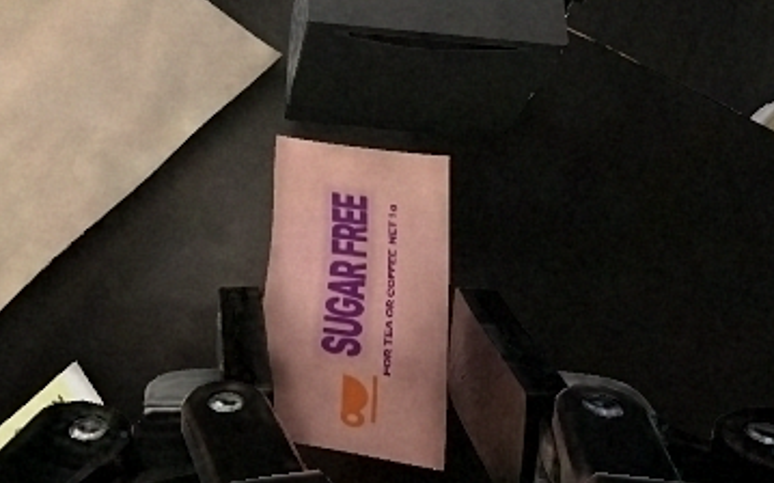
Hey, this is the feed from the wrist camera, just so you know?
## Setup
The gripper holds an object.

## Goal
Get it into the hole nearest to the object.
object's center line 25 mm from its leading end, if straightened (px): x=360, y=259
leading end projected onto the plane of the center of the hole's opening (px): x=363, y=39
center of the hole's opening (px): x=430, y=44
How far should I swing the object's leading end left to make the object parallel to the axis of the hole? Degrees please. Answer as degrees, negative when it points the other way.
+2
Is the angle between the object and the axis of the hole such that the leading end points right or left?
right
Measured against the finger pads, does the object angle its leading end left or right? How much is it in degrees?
7° right
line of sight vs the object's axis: 63°
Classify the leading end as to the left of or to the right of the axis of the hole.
left
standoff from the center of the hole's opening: 26.8 mm
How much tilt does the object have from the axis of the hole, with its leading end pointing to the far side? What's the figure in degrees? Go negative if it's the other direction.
-1
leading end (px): x=361, y=146
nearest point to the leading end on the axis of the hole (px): x=433, y=152
